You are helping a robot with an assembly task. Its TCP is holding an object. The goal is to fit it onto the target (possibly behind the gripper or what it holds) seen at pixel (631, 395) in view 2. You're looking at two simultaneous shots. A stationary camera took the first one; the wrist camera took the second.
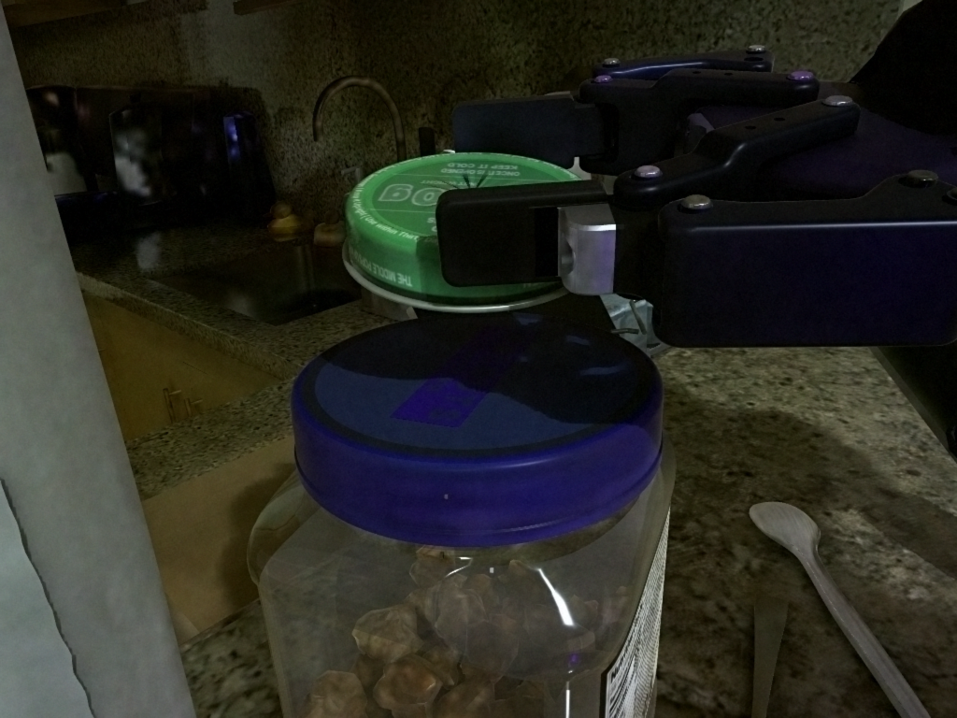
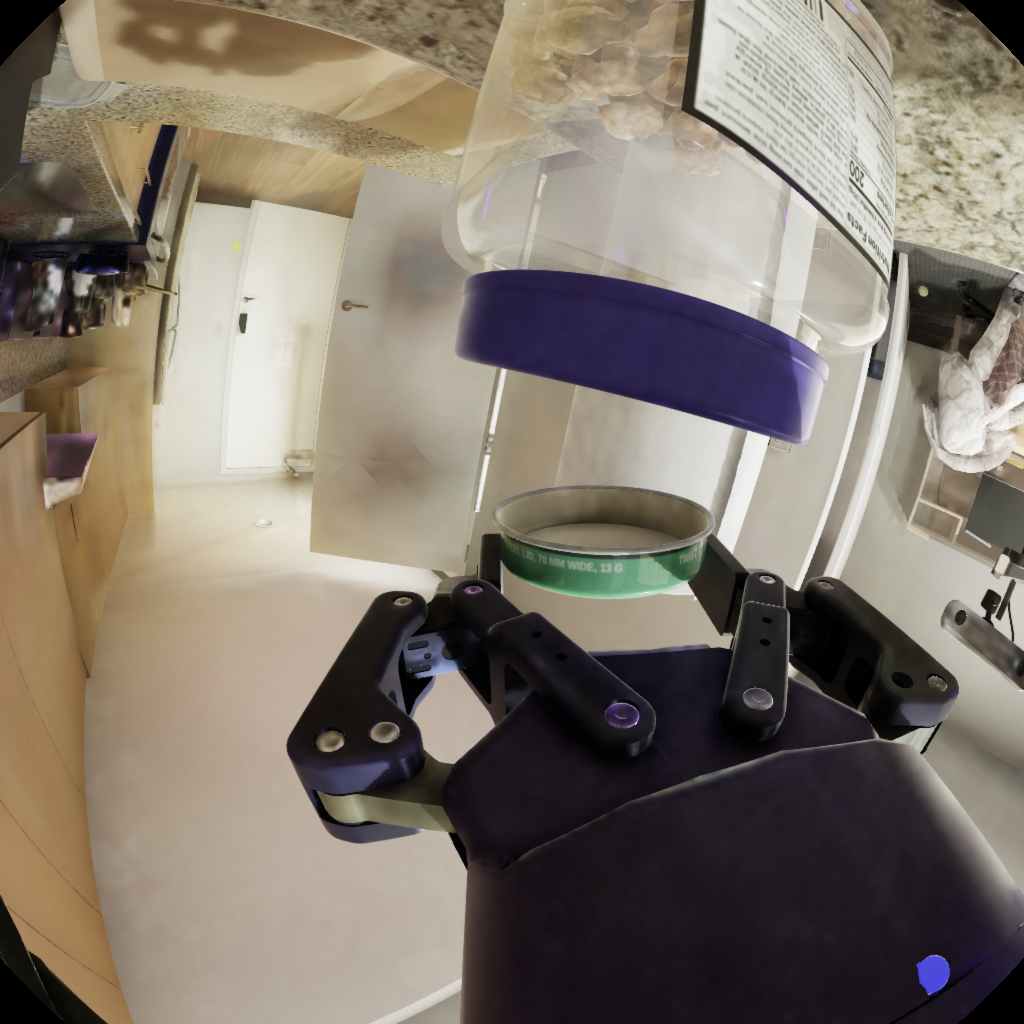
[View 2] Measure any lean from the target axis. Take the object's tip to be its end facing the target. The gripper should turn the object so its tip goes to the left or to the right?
So the tip goes to the right.
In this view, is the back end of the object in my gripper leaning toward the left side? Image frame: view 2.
No
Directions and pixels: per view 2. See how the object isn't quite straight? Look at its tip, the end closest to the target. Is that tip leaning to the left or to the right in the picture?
Left
